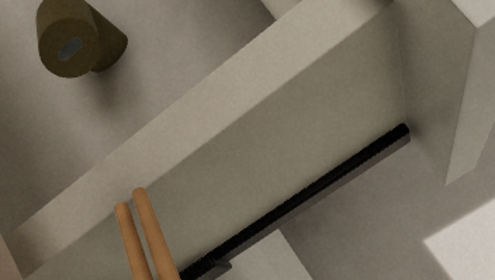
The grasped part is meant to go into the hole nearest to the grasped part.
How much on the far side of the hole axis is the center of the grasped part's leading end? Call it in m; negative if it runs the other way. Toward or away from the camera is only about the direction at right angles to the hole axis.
-0.002
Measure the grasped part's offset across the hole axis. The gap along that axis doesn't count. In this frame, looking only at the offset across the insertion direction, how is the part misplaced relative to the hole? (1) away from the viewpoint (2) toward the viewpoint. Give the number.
2
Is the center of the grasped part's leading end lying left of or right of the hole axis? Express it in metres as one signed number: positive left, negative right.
-0.009
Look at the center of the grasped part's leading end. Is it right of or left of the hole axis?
Right
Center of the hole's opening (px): (69, 48)
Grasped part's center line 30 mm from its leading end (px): (149, 261)
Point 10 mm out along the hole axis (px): (71, 56)
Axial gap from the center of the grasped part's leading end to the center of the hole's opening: 0.137 m
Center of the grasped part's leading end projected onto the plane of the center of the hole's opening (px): (86, 40)
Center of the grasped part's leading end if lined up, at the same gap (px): (102, 210)
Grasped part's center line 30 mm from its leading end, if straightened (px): (146, 261)
